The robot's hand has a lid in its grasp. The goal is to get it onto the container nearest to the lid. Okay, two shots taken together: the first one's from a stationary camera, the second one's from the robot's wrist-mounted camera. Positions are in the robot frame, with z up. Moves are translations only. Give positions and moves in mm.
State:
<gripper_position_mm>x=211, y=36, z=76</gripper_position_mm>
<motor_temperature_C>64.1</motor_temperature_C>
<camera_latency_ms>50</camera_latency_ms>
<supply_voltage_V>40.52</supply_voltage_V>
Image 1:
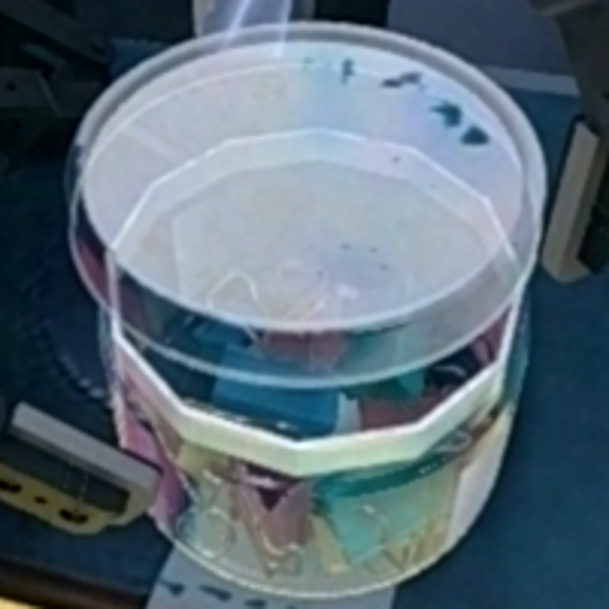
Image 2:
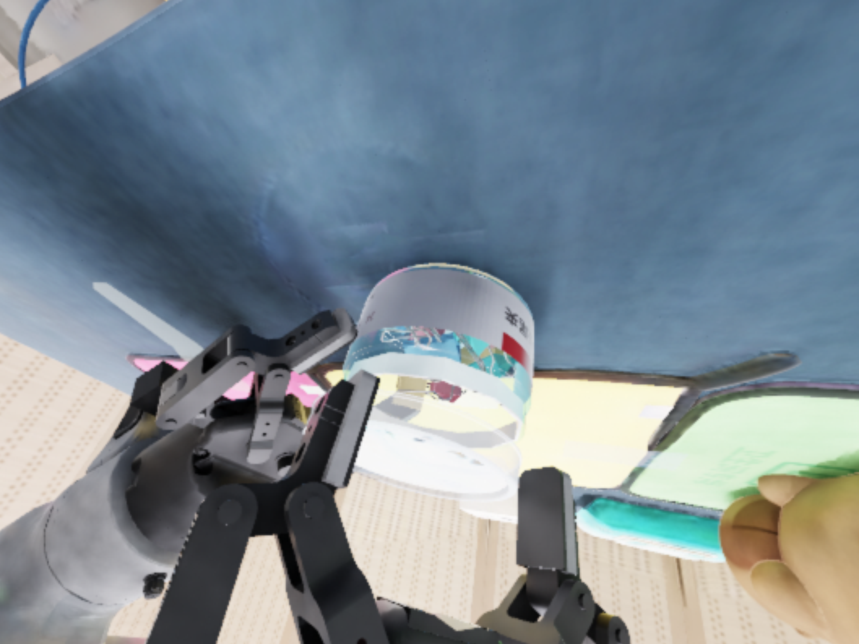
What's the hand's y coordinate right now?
36
